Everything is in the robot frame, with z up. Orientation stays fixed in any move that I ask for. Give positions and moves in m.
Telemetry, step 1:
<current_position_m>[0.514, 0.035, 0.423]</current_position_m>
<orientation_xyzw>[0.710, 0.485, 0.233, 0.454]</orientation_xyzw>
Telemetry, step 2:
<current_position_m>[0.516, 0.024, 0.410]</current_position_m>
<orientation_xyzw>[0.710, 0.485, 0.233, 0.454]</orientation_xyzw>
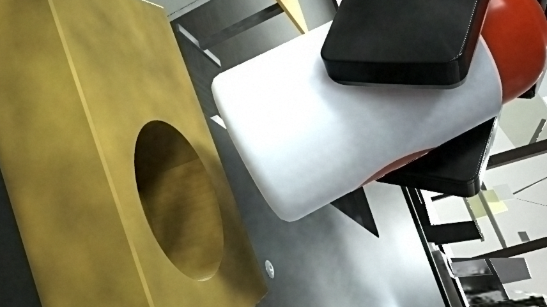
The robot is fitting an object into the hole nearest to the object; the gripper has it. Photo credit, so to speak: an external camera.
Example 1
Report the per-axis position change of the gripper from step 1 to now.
[0.002, -0.011, -0.013]
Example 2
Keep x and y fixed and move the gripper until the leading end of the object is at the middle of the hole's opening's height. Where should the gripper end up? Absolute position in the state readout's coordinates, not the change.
[0.516, 0.024, 0.395]
